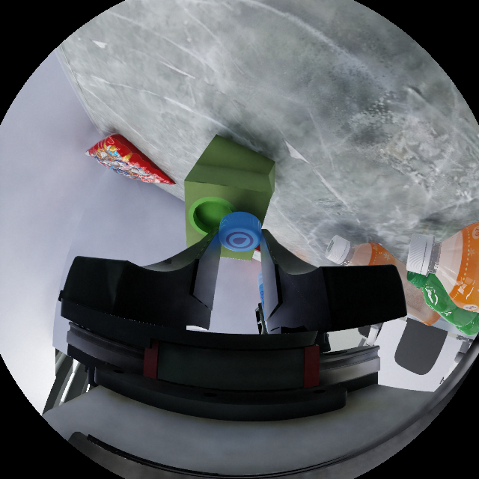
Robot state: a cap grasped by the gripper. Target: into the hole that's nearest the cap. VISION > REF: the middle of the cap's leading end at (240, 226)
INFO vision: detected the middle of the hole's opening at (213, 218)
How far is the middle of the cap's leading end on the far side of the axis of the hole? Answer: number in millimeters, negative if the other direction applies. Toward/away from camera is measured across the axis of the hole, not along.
0.1
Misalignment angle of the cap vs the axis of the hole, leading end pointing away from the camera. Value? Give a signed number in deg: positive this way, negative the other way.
-8
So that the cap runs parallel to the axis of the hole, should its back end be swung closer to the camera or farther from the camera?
closer
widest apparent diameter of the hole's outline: 41 px
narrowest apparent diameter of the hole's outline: 32 px
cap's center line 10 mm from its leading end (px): (239, 236)
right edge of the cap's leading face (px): (260, 229)
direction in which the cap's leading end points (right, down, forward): [0.05, -0.78, 0.62]
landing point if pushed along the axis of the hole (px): (240, 222)
